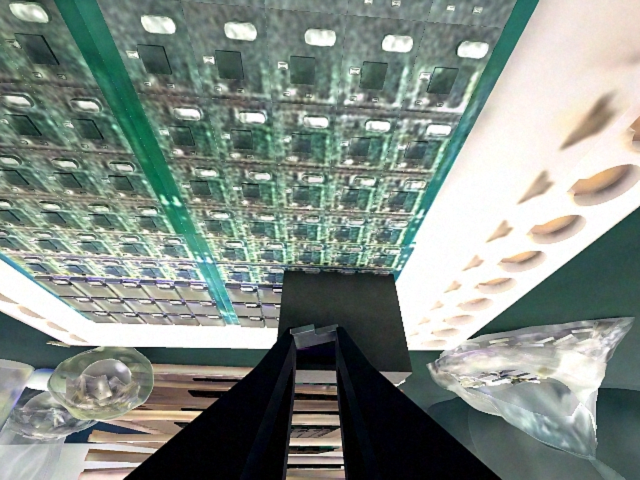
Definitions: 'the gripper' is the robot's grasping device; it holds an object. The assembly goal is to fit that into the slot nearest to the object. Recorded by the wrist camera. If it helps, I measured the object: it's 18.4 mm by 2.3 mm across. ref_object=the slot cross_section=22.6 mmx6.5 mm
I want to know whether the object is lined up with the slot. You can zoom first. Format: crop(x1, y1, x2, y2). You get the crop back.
crop(260, 290, 380, 410)
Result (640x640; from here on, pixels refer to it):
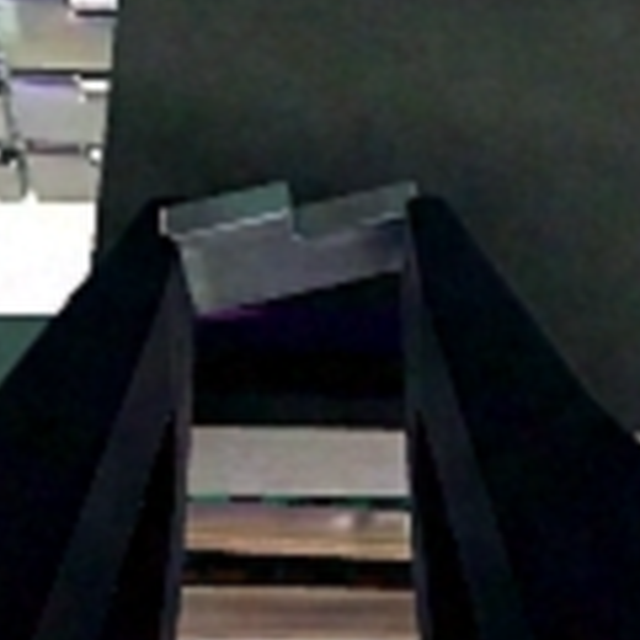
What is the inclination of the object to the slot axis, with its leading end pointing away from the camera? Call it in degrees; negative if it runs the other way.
4.0
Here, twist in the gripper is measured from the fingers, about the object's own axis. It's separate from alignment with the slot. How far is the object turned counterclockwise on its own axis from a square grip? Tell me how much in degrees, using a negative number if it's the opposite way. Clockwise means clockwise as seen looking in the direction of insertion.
12.2
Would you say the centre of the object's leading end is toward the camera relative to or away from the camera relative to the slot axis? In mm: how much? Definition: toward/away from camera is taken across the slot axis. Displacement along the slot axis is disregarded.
away, 2 mm
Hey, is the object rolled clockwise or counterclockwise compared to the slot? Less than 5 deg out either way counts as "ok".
counterclockwise
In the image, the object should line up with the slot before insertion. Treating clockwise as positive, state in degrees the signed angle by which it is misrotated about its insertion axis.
-12.9°
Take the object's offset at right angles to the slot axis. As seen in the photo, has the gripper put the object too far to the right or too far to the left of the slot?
It has put it too far to the left.
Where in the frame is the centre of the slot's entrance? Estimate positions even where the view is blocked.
(318, 350)
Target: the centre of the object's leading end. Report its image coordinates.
(298, 278)
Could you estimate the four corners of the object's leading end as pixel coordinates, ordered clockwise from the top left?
(182, 289), (406, 238), (413, 266), (187, 319)
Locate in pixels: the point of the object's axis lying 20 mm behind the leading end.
(294, 197)
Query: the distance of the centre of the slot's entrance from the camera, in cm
13.5 cm
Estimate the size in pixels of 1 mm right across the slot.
11.7
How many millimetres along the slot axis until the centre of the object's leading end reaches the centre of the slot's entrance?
11 mm
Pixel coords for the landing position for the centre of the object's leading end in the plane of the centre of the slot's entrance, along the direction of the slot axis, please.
(292, 322)
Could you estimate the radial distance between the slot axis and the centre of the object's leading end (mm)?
3 mm
